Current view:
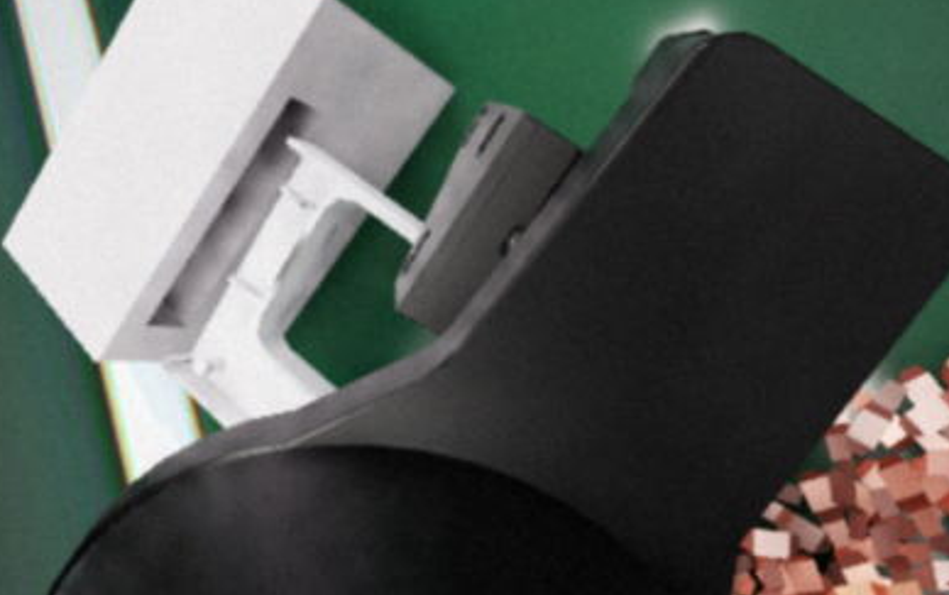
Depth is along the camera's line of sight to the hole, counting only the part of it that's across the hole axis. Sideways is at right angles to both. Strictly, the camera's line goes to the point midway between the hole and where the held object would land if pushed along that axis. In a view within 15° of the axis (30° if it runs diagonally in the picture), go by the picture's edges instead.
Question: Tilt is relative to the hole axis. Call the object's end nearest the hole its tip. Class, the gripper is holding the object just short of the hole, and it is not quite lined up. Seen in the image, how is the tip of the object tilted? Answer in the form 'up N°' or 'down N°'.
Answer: down 4.9°
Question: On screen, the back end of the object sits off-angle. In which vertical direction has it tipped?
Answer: Up
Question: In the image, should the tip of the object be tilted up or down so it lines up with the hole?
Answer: up
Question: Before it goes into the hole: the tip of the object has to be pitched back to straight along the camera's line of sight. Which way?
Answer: Away from the lens
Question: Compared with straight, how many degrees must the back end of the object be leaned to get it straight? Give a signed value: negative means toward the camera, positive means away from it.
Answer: -3.9°
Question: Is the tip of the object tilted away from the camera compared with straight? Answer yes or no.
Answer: no
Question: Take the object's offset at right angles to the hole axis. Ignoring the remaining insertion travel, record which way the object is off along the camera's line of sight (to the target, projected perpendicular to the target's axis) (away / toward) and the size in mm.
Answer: Toward, 7 mm
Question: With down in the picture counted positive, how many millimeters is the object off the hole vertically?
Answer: 6 mm
